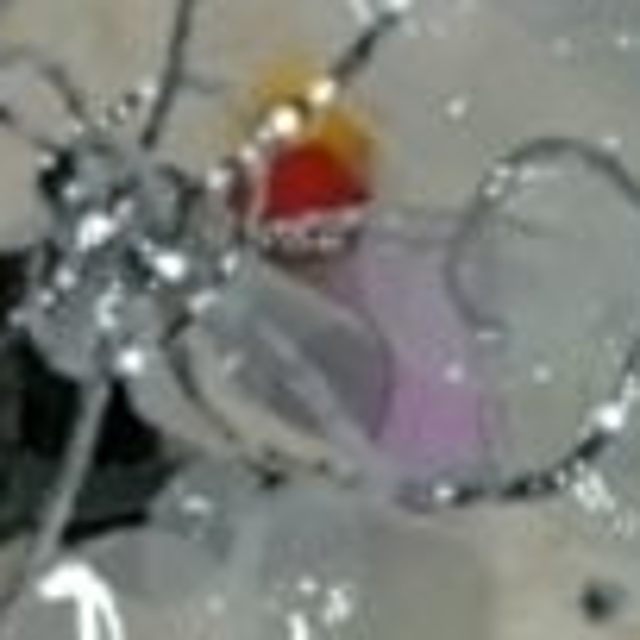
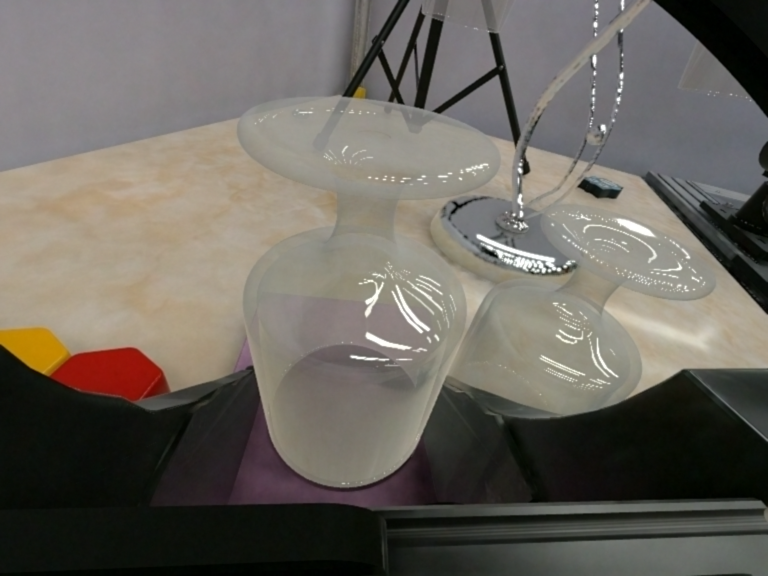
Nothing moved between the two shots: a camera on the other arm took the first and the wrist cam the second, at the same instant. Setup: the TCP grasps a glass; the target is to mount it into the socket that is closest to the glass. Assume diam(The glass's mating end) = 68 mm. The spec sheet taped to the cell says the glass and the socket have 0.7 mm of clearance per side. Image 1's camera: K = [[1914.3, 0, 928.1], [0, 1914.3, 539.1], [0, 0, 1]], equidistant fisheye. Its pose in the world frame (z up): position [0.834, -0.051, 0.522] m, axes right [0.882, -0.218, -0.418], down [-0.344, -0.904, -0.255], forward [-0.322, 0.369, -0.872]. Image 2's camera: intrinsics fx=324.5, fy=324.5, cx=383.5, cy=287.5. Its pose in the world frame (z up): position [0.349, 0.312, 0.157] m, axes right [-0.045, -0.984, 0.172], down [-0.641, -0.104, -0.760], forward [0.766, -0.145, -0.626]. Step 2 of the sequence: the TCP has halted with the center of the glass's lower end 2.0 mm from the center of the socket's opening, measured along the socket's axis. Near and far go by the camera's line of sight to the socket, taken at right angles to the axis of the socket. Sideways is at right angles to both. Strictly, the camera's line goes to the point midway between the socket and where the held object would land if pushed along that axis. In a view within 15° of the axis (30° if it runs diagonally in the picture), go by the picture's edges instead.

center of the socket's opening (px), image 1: [323, 402]
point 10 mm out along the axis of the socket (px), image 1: [306, 394]

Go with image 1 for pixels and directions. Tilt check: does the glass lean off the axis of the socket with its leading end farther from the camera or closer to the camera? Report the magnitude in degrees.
closer, 3 degrees

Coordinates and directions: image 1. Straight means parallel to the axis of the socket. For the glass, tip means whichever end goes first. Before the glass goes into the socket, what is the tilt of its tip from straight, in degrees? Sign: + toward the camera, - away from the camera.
+3°

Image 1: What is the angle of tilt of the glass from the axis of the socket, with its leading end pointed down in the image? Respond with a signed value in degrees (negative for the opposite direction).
2
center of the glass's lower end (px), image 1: [320, 401]
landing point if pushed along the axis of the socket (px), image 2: [348, 404]
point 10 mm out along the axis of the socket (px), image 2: [349, 392]
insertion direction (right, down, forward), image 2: [-0.17, 0.76, 0.63]
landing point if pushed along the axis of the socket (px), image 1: [324, 403]
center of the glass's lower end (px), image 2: [348, 402]
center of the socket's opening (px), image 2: [347, 404]

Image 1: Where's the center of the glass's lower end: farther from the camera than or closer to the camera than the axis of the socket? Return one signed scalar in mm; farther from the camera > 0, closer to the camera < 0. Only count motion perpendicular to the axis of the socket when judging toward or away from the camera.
0
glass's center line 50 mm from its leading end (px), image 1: [227, 352]
